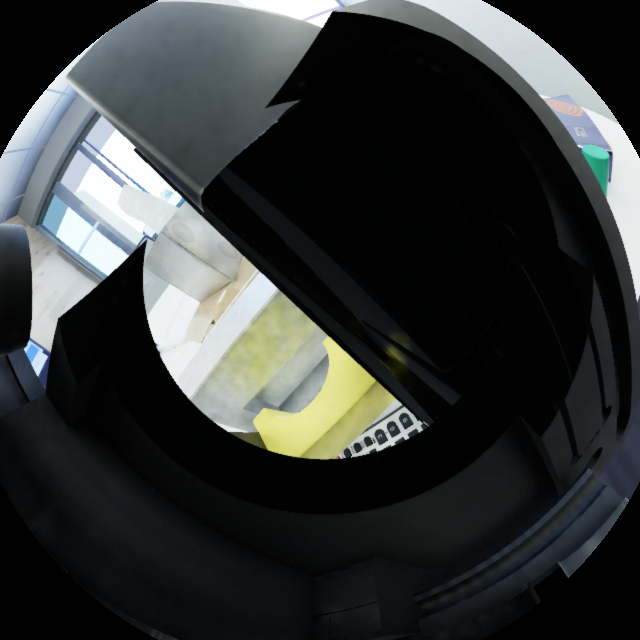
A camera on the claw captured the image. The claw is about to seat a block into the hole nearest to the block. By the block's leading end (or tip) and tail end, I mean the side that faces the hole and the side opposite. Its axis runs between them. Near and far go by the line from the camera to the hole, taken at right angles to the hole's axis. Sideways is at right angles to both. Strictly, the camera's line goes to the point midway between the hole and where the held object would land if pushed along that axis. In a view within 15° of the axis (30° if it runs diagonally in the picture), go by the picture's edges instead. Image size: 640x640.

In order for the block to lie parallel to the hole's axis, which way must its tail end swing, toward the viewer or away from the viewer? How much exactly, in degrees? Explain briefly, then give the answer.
If it were straight, the block would be seen about 51° from end-on
It's seen about 56° from end-on
Its tail end leans 56 - 51 = 5° away from the viewer, so its leading end points toward the viewer
Answer: toward, 5°

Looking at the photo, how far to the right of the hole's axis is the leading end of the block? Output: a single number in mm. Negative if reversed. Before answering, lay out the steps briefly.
Leading end at (311, 383), hole at (305, 375)
Gap along the axis ≈ 6.5 mm
Pushed straight in, it lands at (305, 375)
Its miss has a component of 0.4 px to the left
Scale that way ≈ 2.07 px/mm
Offset = 0.4 / 2.07 = 0.2 mm
Answer: -0.2

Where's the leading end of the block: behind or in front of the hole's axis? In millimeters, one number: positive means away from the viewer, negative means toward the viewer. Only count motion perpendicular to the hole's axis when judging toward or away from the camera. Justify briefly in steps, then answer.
Leading end at (311, 383), hole at (305, 375)
Gap along the axis ≈ 6.5 mm
Pushed straight in, it lands at (305, 375)
Its miss has a component of 0.1 px toward the viewer
Scale that way ≈ 1.37 px/mm
Offset = 0.1 / 1.37 = 0.1 mm
Answer: -0.1

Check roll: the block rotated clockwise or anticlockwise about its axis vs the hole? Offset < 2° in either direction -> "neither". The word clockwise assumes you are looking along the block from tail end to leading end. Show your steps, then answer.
Across its leading end, its midline runs from (274, 423) to (353, 335)
Matched to the hole, that would run from (271, 423) to (355, 337)
So it's rolled about 4° anticlockwise
Answer: anticlockwise

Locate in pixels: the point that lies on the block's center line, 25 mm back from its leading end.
(341, 423)

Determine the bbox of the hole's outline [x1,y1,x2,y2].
[242, 310, 363, 423]

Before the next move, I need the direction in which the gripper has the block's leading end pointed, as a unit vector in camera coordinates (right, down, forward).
[-0.51, -0.52, 0.69]

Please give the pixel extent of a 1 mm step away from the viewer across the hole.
1.4
